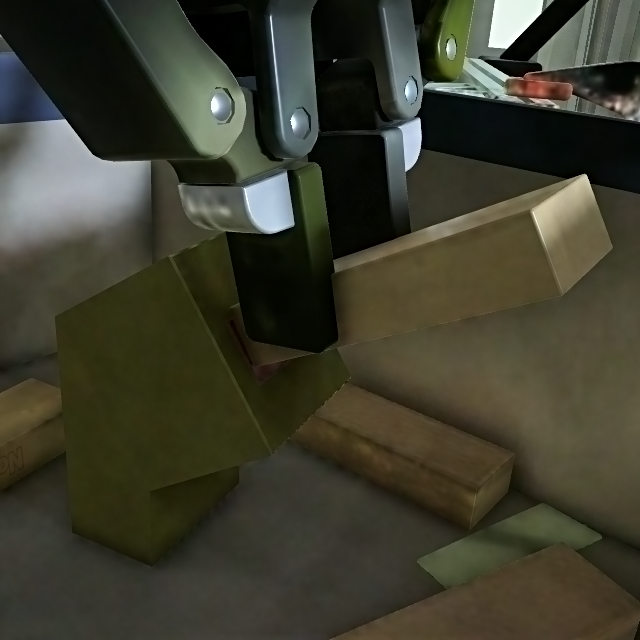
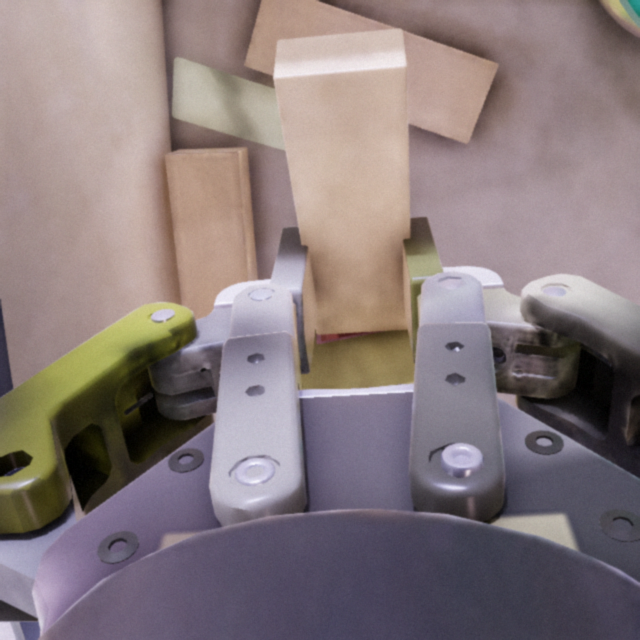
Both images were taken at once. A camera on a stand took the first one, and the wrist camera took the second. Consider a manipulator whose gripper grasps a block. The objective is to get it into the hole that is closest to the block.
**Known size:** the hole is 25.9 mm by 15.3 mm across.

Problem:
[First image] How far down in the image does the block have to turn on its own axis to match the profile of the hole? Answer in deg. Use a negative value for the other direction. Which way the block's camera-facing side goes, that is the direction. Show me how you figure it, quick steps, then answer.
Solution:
Across its leading end, its midline runs from (263, 289) to (288, 346)
Matched to the hole, that would run from (263, 289) to (288, 345)
So it's rolled about 1° up in the image
Answer: 1

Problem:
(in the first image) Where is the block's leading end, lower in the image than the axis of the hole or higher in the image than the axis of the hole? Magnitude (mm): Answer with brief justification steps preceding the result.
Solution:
Leading end at (276, 317), hole at (272, 332)
Gap along the axis ≈ 2.8 mm
Pushed straight in, it lands at (267, 321)
Its miss has a component of 11.8 px up in the image
Scale that way ≈ 4.21 px/mm
Offset = 11.8 / 4.21 = 2.8 mm
Answer: 2.8 mm higher

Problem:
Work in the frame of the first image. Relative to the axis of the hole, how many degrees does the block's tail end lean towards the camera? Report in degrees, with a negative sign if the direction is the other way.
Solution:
11

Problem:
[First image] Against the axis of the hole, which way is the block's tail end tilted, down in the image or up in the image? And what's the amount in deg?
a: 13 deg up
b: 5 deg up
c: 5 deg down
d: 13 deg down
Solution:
c

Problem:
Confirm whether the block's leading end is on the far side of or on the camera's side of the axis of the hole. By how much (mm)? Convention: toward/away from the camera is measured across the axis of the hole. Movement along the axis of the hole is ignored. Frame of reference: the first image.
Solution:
0.4 mm to the camera's side
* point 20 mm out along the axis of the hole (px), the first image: (339, 304)
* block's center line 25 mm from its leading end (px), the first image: (354, 295)
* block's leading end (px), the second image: (363, 312)
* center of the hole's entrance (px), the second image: (365, 310)
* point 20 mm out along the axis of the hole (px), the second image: (345, 263)
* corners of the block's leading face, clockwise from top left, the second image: (317, 295), (408, 289), (412, 330), (316, 335)
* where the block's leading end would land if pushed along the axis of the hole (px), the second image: (366, 318)

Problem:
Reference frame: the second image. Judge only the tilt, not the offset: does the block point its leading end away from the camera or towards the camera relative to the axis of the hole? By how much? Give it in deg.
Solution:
0 deg

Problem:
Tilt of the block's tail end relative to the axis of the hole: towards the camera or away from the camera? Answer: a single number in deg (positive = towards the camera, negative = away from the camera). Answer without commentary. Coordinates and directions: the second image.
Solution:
0
